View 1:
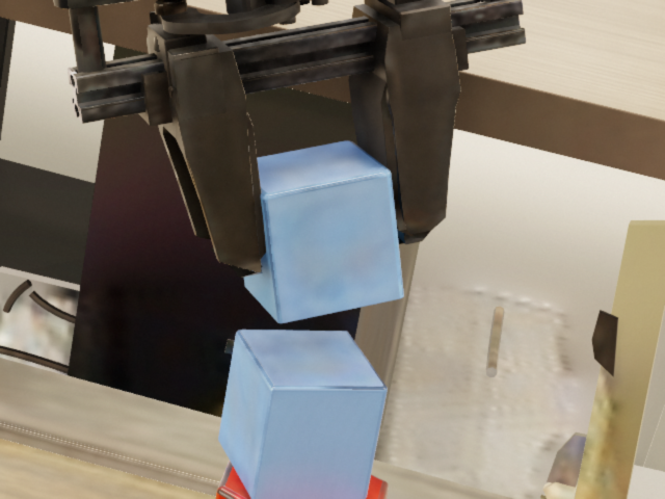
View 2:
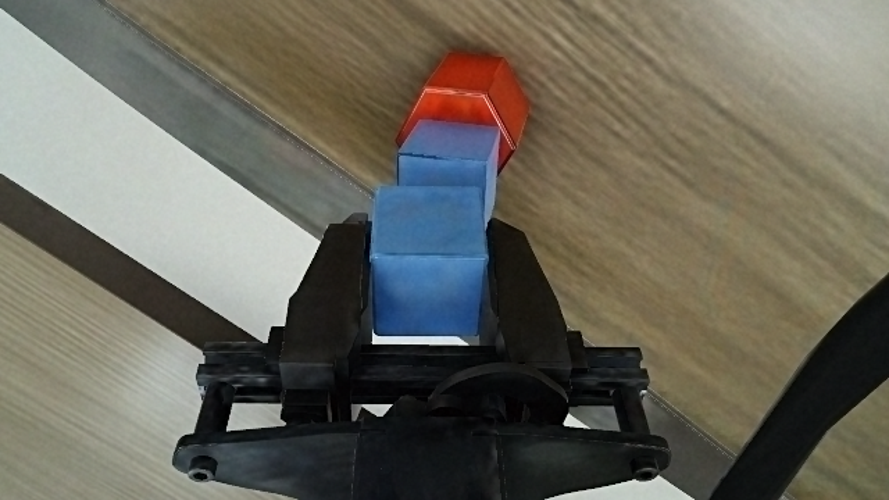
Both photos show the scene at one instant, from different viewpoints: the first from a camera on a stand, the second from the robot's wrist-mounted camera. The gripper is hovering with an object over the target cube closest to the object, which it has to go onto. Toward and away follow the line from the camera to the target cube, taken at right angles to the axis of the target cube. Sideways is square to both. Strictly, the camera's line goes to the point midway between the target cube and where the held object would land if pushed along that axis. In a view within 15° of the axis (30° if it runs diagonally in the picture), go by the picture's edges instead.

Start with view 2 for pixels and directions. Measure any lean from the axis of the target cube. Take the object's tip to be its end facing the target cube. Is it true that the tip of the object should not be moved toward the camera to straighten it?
Yes
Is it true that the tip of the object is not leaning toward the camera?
No
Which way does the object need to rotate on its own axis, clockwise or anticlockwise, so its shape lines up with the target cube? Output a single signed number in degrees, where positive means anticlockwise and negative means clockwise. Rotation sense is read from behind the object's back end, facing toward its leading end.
1.1
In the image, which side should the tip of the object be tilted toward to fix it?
Right
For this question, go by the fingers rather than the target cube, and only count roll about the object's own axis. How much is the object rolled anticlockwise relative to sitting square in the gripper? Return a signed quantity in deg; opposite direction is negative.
0.7
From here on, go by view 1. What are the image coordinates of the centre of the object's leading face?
[323, 291]
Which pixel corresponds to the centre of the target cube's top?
[311, 357]
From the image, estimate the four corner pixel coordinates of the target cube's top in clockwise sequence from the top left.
[233, 327], [349, 329], [391, 388], [271, 387]
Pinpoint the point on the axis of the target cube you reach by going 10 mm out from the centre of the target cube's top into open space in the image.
[318, 317]
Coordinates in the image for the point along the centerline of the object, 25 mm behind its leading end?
[311, 185]
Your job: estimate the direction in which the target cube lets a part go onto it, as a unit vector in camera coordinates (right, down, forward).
[-0.17, 0.91, 0.38]
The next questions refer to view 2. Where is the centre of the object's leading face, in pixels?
[427, 227]
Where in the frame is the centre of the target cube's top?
[439, 201]
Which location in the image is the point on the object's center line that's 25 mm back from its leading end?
[427, 287]
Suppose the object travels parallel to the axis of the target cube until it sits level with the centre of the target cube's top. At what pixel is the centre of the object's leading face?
[439, 202]
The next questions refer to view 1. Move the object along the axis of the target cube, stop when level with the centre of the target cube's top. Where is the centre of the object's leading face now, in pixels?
[311, 356]
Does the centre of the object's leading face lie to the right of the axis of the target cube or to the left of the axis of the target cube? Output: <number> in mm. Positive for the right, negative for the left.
-0.1
